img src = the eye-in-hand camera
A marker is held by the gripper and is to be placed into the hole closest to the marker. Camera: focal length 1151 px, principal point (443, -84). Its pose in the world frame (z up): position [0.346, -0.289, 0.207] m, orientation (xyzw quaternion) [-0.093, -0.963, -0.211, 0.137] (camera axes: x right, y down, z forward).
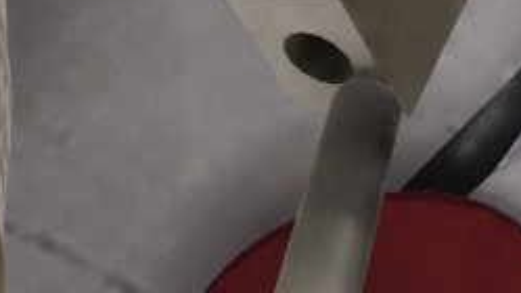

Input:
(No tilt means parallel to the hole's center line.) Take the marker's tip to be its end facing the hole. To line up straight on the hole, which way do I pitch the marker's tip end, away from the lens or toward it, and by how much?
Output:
Toward the lens, 15°
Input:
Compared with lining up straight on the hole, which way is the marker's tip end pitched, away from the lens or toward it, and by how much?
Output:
Away from the lens, 15°
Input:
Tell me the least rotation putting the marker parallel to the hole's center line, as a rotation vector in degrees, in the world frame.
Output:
[-8, 15, 2]
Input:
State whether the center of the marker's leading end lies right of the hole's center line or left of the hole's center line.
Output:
right
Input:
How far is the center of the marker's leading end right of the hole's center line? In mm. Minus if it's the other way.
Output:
8
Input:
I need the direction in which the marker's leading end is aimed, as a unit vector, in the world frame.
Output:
[-0.44, -0.14, -0.89]
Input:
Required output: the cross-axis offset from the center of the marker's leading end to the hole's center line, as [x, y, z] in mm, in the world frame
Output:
[6.1, -3.9, -4.0]
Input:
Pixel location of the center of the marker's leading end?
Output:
(368, 102)
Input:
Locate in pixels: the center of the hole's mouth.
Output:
(318, 58)
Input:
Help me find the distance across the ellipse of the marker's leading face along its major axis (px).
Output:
71 px
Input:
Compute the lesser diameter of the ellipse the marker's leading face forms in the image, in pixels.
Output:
50 px
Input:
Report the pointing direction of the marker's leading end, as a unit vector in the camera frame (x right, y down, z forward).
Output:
[0.13, -0.57, 0.81]
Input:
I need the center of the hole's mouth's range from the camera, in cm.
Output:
14.9 cm
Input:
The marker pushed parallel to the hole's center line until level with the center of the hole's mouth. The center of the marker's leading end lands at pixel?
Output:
(376, 87)
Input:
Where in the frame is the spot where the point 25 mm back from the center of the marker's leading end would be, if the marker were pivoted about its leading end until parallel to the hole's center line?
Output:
(277, 276)
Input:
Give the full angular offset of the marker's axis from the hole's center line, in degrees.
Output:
17°
